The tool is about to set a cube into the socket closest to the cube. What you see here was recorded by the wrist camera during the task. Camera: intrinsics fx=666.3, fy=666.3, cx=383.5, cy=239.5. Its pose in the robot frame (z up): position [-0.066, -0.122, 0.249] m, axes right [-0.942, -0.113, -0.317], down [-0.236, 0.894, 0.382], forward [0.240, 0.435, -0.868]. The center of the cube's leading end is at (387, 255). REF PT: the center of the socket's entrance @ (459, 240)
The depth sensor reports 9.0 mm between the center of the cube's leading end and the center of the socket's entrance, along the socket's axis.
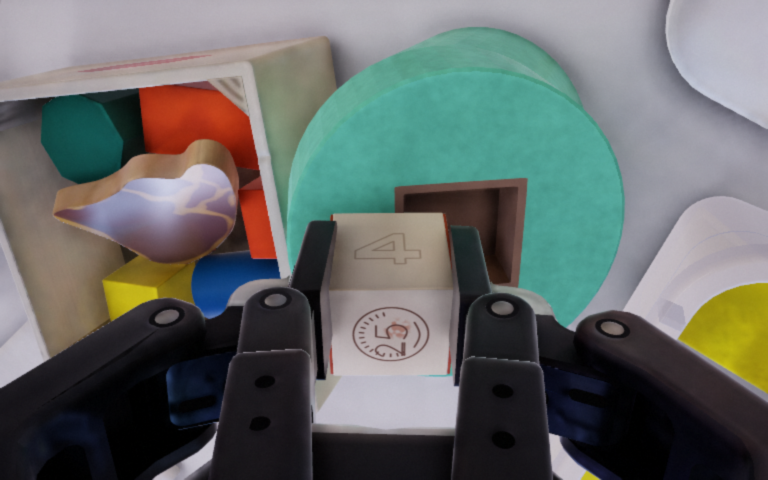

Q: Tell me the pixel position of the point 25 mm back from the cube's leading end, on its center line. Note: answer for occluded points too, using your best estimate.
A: (388, 321)
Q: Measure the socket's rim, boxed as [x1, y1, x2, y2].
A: [402, 186, 518, 291]
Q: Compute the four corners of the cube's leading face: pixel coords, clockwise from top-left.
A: (329, 212), (445, 211), (440, 295), (335, 295)
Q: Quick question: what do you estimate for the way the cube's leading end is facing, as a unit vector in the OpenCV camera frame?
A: [0.00, -0.60, 0.80]
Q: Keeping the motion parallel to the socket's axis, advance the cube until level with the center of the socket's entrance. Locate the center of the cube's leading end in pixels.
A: (384, 240)
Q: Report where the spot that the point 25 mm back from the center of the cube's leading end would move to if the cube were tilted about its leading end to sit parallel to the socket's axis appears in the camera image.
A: (400, 305)
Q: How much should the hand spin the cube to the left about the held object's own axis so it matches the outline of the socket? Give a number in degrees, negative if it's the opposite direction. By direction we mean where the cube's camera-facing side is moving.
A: 0
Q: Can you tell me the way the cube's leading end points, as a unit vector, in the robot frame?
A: [0.34, -0.19, -0.92]
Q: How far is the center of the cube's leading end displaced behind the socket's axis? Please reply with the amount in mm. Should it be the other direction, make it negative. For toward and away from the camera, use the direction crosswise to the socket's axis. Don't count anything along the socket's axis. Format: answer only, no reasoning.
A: -8.2
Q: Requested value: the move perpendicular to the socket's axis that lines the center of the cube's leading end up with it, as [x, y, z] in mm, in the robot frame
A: [-19.6, -1.4, -9.2]
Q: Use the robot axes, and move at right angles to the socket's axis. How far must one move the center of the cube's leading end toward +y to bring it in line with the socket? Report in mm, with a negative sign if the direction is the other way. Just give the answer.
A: -1.4
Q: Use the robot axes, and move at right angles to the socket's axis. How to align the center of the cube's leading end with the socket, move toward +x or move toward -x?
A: -x
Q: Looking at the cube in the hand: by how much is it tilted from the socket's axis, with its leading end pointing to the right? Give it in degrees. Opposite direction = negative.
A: +9
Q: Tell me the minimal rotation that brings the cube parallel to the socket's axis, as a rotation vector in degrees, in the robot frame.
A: [10, -5, 5]
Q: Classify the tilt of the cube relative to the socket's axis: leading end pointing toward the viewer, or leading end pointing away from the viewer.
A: toward
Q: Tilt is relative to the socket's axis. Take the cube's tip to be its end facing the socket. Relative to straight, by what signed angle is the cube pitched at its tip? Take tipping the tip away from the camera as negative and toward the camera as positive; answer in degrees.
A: +8°
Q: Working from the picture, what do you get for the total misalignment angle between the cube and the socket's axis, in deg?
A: 12°
